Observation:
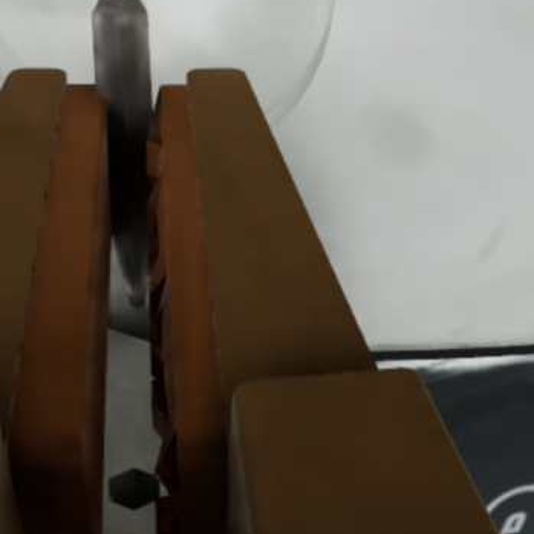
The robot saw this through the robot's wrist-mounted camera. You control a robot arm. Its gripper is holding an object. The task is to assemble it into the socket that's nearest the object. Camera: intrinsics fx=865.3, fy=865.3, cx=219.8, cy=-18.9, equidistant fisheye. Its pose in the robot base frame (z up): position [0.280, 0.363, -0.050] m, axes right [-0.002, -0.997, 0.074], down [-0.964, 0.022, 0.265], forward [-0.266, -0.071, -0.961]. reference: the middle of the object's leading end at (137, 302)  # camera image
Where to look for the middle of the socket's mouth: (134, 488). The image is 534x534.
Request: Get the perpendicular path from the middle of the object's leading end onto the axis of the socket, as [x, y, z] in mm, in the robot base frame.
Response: [0.0, 1.6, 0.1]

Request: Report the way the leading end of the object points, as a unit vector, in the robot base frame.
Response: [-1.00, -0.01, 0.00]

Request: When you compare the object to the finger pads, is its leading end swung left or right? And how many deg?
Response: right, 2°

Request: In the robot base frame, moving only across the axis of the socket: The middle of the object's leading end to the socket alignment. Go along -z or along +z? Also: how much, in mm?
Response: 0 mm

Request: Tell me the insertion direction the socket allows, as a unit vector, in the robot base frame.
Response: [-1.00, 0.00, 0.00]
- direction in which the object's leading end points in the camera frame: [0.01, 0.96, 0.26]
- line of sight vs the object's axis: 54°

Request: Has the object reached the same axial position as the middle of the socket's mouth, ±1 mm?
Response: no
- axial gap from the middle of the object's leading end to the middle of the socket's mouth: 23 mm
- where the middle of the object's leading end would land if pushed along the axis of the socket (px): (150, 487)
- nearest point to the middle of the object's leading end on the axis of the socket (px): (117, 304)
